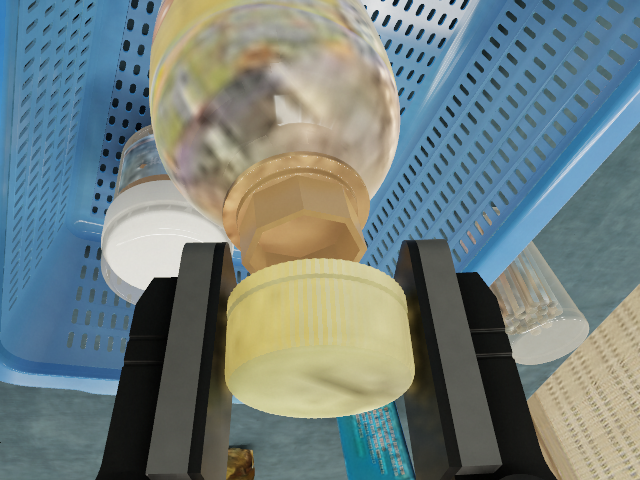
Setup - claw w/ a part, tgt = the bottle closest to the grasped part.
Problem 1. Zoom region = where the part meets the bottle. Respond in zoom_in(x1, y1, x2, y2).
zoom_in(170, 140, 510, 480)
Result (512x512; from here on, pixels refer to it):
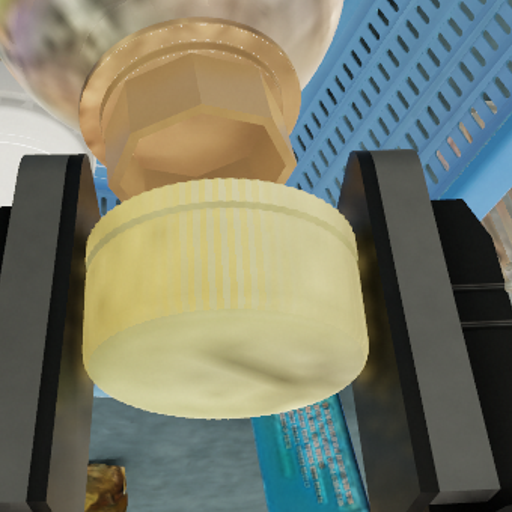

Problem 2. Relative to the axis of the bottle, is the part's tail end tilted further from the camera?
Yes

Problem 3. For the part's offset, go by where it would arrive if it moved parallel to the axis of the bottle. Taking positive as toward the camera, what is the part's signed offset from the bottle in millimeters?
+4.5 mm

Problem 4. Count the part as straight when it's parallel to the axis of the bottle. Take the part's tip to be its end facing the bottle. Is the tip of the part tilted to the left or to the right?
The tip is tilted to the right.

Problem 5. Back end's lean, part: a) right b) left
b

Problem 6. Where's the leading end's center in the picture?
(221, 254)

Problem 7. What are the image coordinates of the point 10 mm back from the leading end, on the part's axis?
(223, 336)

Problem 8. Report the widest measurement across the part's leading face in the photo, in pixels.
270 px

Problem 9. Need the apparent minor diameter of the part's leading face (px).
136 px

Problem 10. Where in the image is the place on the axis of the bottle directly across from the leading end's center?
(223, 277)

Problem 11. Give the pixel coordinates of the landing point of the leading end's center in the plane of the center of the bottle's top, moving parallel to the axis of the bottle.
(201, 150)

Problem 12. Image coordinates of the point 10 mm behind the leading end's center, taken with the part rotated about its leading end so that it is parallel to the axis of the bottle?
(235, 329)
